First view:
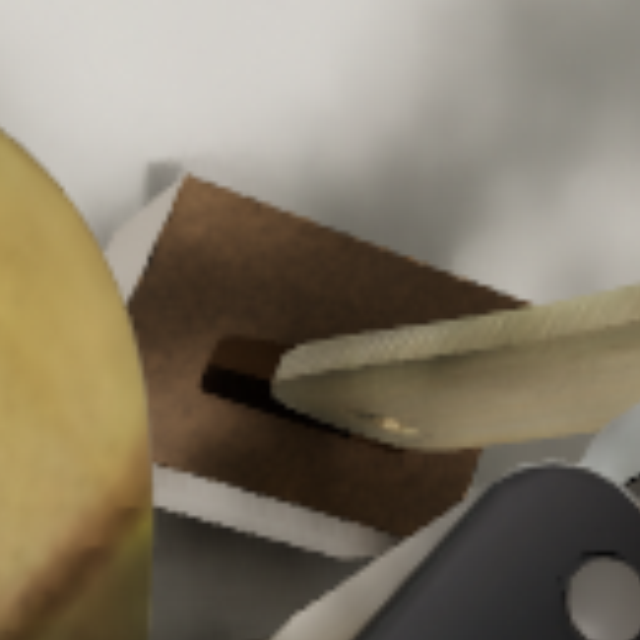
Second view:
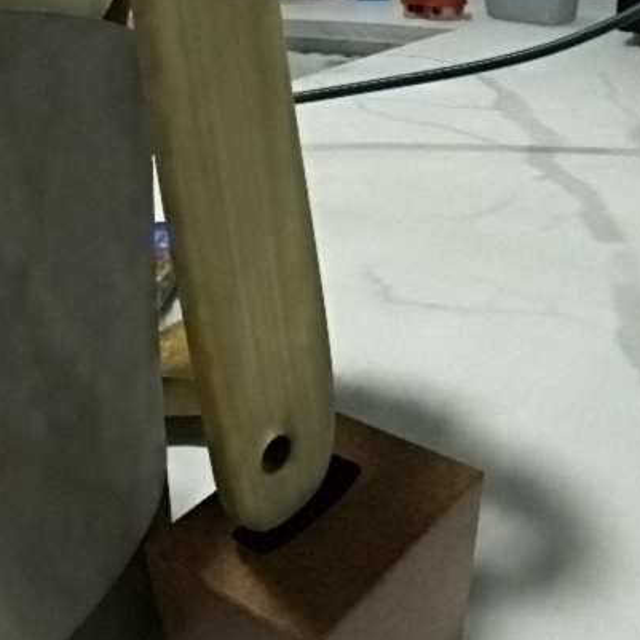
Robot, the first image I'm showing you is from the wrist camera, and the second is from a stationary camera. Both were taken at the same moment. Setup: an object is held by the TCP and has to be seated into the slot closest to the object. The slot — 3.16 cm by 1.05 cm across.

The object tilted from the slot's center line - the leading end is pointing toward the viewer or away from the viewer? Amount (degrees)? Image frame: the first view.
toward, 3°
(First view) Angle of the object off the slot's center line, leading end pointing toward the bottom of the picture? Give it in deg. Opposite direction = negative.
-2
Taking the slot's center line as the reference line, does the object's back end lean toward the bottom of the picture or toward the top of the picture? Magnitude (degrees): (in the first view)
down, 2°
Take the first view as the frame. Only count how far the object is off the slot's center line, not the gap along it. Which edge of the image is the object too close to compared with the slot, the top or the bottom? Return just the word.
bottom
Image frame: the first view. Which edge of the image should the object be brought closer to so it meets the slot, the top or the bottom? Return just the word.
top
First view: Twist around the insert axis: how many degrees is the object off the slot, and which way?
3°, clockwise
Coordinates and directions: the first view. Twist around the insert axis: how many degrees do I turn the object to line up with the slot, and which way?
3°, counterclockwise
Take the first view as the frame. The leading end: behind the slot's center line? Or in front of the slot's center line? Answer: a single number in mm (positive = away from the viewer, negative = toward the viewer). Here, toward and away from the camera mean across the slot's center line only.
2.0
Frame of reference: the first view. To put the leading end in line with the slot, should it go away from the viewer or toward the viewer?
toward
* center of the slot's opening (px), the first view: (316, 391)
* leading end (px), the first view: (335, 406)
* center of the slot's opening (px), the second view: (302, 502)
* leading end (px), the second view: (286, 508)
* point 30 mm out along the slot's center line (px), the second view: (295, 372)
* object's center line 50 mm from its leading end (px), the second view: (258, 281)
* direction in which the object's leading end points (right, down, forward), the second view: [0.09, 0.83, 0.54]
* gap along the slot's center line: 0.2 mm
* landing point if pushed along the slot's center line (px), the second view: (286, 509)
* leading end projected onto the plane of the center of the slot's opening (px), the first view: (335, 406)
